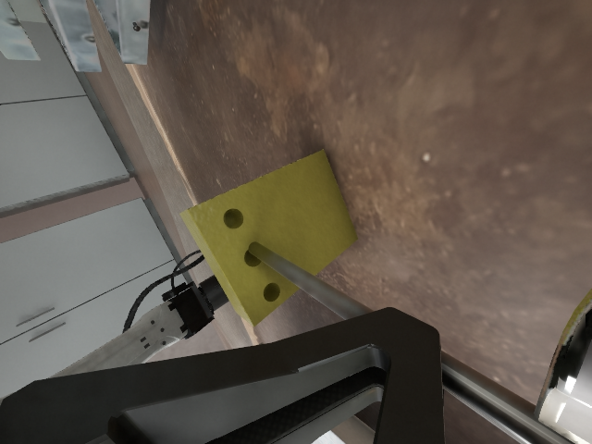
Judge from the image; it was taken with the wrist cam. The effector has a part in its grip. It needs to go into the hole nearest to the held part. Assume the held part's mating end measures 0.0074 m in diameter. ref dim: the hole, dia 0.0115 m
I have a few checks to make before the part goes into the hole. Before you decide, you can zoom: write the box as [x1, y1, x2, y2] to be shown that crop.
[190, 200, 290, 300]
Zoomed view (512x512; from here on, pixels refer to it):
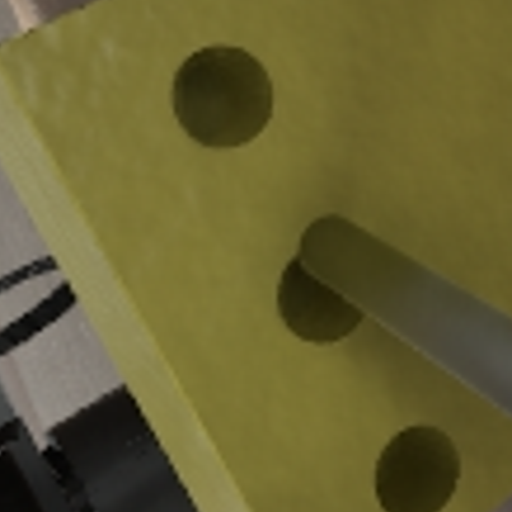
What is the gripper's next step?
Swing the part's back end 12.9 degrees toward the top of the picture and 6.2 degrees toward the viewer, pivoting on its leading end. Shift the part 5.6 mm toward the bottom of the picture and 1.9 mm away from the viewer. Then slide it straight in.
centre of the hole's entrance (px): (324, 293)
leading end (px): (323, 243)
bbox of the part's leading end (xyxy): [293, 211, 352, 274]
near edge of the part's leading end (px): (295, 238)
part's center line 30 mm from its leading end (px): (464, 334)
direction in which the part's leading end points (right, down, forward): [-0.59, -0.20, 0.78]
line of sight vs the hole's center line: 24.0 degrees
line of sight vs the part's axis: 31.7 degrees
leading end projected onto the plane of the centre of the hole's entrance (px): (318, 242)
